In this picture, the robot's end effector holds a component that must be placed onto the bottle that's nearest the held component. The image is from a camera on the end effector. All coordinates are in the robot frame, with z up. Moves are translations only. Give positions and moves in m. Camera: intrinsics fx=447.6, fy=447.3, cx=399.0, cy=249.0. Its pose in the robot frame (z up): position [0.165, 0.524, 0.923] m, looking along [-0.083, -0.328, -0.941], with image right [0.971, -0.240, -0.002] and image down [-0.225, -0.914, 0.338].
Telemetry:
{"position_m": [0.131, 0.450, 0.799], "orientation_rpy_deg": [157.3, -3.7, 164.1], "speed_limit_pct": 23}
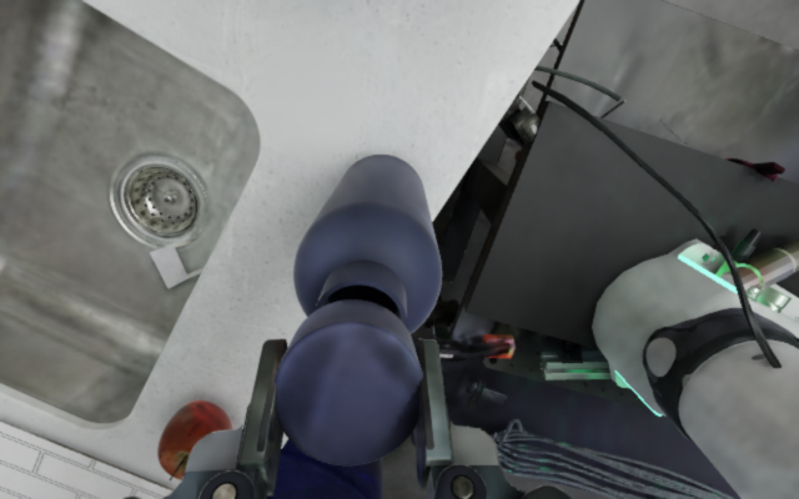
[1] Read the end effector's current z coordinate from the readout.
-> 0.799 m
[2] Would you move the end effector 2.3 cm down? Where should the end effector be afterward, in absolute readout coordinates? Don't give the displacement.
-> [0.131, 0.450, 0.776]
